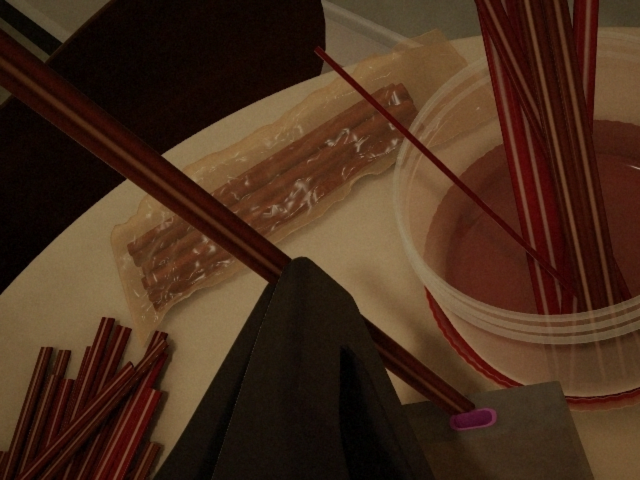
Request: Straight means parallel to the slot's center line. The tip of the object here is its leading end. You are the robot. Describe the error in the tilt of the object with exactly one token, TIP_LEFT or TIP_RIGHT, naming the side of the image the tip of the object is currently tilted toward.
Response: TIP_RIGHT

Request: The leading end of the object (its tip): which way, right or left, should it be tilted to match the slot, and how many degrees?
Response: Left, 14.0°

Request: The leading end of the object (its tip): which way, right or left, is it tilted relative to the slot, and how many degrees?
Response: Right, 14.0°

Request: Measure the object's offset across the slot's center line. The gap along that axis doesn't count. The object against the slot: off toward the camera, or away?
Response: away

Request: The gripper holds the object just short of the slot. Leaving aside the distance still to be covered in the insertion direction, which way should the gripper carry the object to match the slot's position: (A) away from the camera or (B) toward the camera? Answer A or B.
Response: B

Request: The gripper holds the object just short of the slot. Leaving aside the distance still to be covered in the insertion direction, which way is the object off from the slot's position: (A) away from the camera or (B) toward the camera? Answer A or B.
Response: A

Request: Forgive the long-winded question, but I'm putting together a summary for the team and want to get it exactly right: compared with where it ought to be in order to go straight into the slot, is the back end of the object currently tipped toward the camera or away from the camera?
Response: Toward

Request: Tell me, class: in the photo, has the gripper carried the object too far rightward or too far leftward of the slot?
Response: It has carried it too far leftward.

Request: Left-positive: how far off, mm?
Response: 1.1 mm

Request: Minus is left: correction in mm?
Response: 1.1 mm
